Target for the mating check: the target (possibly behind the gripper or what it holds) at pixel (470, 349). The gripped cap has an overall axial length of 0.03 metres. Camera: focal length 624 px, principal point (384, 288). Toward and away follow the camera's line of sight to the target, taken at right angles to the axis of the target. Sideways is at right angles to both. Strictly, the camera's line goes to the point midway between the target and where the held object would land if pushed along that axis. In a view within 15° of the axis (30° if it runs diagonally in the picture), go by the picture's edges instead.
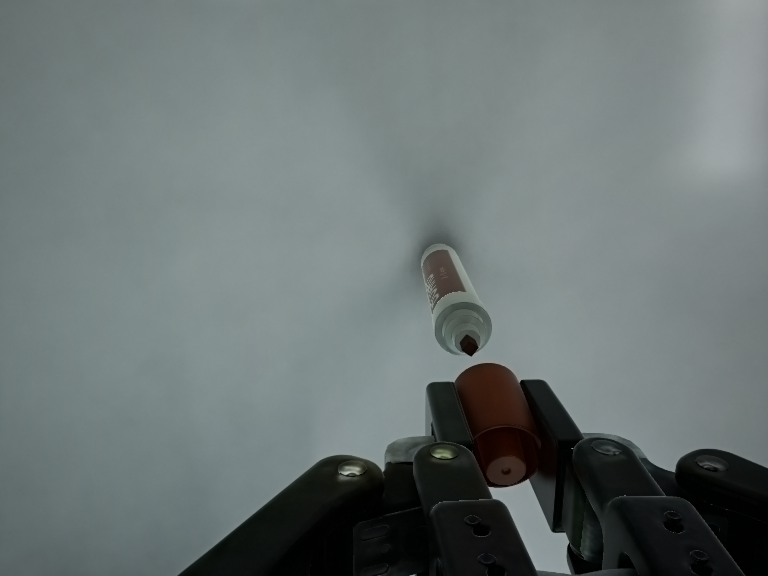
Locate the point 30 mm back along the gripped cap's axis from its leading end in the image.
(506, 470)
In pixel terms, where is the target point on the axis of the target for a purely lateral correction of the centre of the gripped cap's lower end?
(475, 363)
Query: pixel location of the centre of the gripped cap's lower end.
(485, 390)
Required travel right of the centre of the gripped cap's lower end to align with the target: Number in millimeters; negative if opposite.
0
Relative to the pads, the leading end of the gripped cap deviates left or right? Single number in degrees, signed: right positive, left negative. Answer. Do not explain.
1
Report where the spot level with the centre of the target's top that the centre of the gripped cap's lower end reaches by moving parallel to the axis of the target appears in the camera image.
(479, 374)
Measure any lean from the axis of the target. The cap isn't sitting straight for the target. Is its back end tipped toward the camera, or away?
Away
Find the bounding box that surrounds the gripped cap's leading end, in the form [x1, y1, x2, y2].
[451, 362, 519, 417]
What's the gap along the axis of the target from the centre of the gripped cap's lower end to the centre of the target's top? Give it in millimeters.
11 mm
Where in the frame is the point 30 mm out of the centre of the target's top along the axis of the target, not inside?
(486, 395)
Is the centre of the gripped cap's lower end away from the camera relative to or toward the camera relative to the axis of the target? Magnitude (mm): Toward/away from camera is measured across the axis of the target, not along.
away, 8 mm
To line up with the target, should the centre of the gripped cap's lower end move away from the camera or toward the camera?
toward
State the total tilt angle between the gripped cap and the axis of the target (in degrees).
12°
